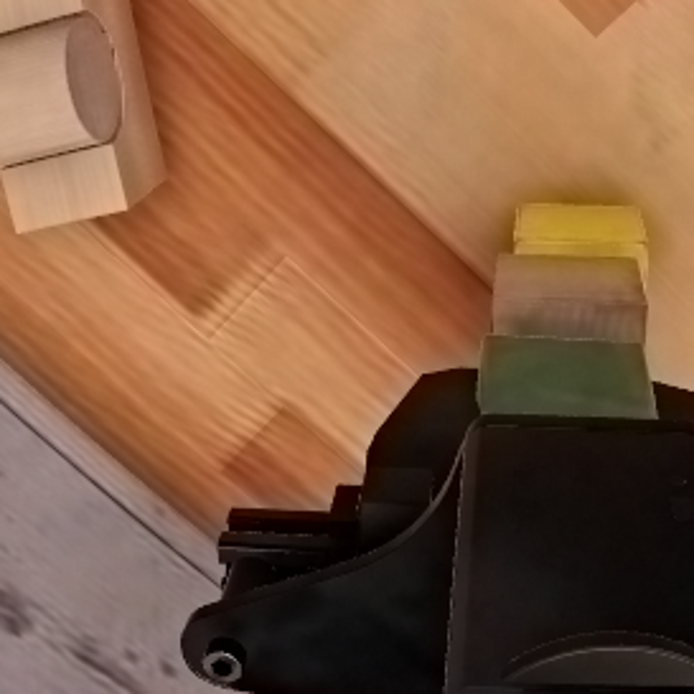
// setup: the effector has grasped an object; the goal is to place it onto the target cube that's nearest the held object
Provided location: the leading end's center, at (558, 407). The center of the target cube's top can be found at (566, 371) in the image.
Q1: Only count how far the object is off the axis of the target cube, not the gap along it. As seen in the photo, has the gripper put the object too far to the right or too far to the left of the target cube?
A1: It has put it too far to the left.

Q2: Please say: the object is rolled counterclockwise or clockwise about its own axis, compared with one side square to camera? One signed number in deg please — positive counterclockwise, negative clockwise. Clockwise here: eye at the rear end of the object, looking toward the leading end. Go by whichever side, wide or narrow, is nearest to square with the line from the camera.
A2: -6

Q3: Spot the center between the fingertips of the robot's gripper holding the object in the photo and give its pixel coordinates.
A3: (558, 429)

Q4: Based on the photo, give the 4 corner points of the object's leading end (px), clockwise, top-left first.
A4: (481, 331), (645, 340), (628, 477), (476, 471)

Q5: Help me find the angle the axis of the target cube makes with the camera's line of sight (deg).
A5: 23

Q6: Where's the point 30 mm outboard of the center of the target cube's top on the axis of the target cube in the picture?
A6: (569, 440)

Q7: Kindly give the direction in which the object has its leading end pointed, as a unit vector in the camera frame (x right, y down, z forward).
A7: [-0.06, -0.53, 0.85]

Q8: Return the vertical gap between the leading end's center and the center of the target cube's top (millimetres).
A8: 16.4

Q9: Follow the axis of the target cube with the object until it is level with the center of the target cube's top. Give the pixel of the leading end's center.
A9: (557, 371)

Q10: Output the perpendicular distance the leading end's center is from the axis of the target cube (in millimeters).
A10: 1.9
